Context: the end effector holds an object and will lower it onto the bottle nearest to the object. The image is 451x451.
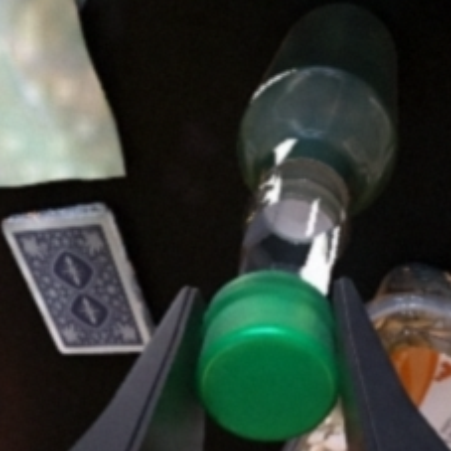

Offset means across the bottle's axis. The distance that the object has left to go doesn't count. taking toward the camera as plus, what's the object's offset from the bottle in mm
-2.3 mm

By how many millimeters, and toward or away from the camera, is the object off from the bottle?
2.3 mm away from the camera.

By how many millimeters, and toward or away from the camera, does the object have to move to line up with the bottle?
2.3 mm toward the camera.

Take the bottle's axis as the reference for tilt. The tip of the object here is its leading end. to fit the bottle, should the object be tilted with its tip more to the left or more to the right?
right

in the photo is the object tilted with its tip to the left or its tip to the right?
left

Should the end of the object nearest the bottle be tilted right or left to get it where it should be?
right

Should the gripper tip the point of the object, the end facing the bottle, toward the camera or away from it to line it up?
Toward the camera

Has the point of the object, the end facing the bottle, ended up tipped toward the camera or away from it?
Away from it
